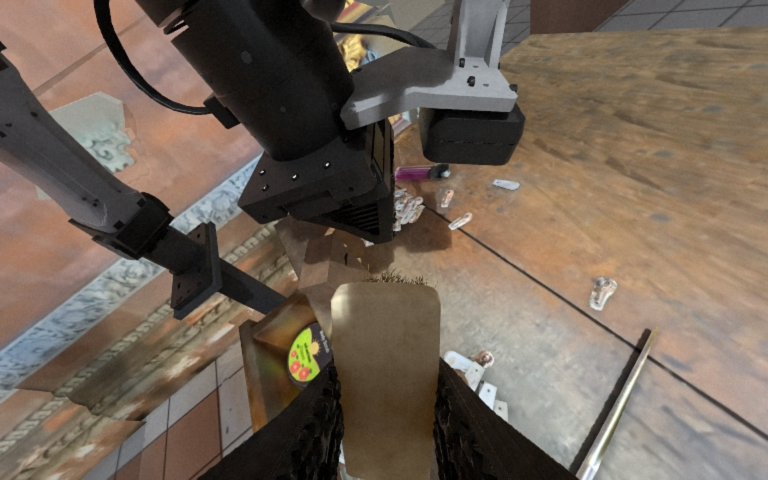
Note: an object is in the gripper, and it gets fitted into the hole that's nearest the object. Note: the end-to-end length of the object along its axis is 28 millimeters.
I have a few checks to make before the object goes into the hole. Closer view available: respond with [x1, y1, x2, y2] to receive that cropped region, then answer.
[290, 190, 390, 290]
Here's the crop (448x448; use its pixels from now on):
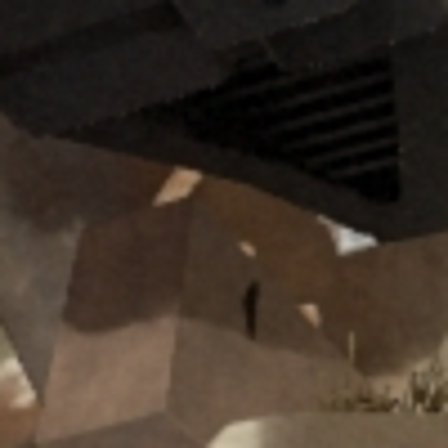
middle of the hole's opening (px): x=250, y=306
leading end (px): x=339, y=236
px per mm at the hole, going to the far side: 2.3
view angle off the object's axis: 65 degrees
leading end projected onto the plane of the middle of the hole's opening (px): x=227, y=268
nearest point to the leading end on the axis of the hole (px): x=360, y=275
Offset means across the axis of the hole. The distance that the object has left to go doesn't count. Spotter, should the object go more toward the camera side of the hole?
No
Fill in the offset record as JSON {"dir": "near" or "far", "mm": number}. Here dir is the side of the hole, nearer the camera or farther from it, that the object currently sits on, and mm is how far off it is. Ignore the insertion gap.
{"dir": "near", "mm": 4.9}
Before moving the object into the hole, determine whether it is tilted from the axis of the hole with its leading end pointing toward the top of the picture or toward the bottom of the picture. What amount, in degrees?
4 degrees down
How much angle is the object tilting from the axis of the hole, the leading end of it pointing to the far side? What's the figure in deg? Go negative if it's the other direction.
4
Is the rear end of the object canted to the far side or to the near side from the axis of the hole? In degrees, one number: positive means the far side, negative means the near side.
-4
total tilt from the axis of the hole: 5 degrees
